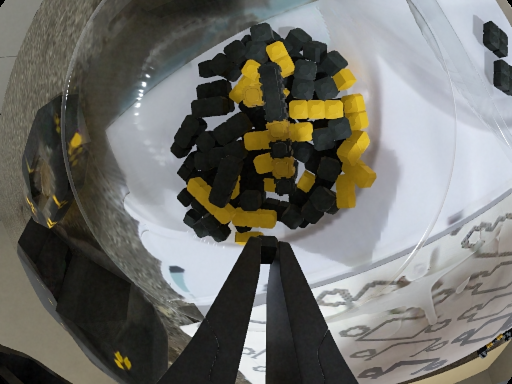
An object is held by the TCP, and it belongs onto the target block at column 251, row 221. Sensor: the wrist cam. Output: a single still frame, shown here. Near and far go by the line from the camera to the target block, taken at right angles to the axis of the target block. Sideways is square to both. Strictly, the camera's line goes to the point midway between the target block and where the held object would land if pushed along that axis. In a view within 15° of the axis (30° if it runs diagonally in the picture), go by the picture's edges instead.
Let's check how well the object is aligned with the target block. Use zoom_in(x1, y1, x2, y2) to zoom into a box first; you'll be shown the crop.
zoom_in(190, 170, 330, 310)
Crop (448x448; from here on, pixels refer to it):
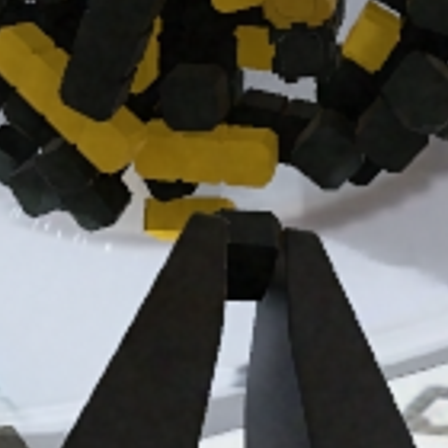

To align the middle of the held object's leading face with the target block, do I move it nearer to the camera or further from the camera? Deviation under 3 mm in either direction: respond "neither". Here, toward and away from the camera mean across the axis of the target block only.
Further

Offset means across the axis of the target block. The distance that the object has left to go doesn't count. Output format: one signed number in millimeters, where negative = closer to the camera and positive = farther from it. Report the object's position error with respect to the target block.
-5.3

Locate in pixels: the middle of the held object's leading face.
(242, 238)

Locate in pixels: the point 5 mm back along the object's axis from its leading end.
(243, 265)

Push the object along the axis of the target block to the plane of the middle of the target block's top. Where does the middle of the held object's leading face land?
(271, 166)

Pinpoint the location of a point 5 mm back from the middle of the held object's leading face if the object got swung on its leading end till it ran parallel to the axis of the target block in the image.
(232, 262)

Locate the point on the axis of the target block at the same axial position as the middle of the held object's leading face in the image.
(155, 233)

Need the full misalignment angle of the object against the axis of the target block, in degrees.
15
